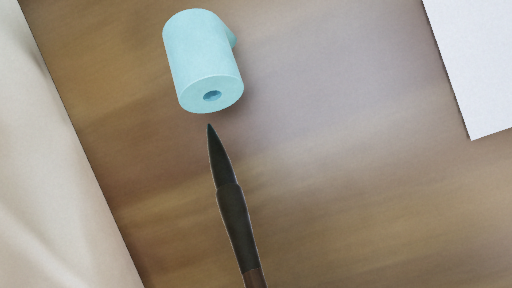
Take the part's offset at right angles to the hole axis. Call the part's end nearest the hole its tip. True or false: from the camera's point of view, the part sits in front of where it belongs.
True

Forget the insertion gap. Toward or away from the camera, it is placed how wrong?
Too much toward the camera

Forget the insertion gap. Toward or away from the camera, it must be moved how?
Away from the camera

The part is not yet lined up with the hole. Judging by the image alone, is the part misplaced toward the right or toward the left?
Toward the left

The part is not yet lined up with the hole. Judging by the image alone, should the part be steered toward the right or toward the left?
Toward the right

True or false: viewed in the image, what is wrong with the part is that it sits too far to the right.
False

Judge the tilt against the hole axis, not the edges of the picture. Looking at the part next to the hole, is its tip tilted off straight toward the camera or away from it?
Its tip is tilted off away from the camera.

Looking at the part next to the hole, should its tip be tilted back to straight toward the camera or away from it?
Its tip should be tilted back toward the camera.
